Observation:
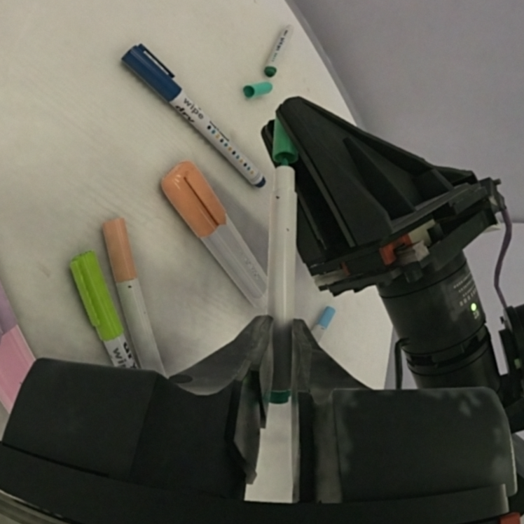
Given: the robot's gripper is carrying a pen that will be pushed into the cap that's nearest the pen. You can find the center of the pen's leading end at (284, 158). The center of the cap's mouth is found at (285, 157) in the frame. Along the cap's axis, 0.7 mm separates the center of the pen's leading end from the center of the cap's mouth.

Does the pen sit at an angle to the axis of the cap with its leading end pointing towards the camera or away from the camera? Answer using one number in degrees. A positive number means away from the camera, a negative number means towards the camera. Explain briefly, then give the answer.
If it were straight, the pen would be seen about 58° from end-on
It's seen about 61° from end-on
Its tail end leans 61 - 58 = 3° away from the camera, so its leading end points towards the camera
Final answer: -3
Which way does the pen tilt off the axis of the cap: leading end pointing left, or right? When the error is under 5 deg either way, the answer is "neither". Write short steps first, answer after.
Leading end at (284, 158)
50 mm back along its center line: (281, 260)
If it were straight, that would be at (280, 258)
The difference has a component of 1.6 px right
At about 2.31 px/mm, that's 1.6 / 2.31 = 0.7 mm
Its tail end leans asin(0.7 / 50) = 1° that way, so its leading end points left
Final answer: neither
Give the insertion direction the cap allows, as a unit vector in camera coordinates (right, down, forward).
[0.04, -0.99, 0.12]
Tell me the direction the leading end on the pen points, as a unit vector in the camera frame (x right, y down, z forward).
[0.03, -1.00, 0.06]
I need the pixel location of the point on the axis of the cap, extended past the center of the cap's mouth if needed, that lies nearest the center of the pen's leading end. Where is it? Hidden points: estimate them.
(285, 158)
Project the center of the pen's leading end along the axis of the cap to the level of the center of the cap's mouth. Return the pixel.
(284, 157)
